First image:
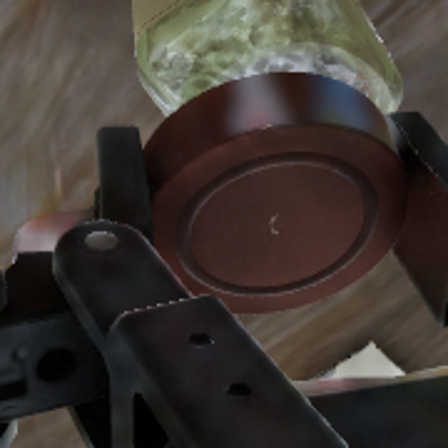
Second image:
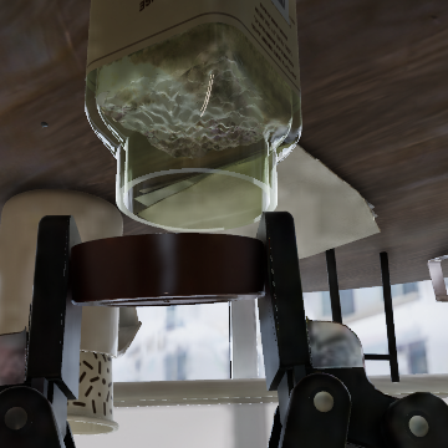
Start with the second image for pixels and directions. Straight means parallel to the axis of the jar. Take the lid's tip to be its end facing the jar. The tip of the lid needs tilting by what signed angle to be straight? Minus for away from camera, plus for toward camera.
-11.0°

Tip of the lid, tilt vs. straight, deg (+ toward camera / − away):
11.0°

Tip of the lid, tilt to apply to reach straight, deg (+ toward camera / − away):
-11.0°

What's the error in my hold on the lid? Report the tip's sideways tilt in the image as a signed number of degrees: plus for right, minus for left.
-2.6°

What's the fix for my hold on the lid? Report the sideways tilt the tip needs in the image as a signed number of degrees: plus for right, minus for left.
2.6°

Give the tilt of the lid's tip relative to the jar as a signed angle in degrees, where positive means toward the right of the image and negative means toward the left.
-2.6°

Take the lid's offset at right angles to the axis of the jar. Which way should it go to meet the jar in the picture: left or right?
Right

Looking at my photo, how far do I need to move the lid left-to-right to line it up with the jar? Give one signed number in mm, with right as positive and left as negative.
+6.7 mm

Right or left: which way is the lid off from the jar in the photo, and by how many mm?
Left, 6.7 mm
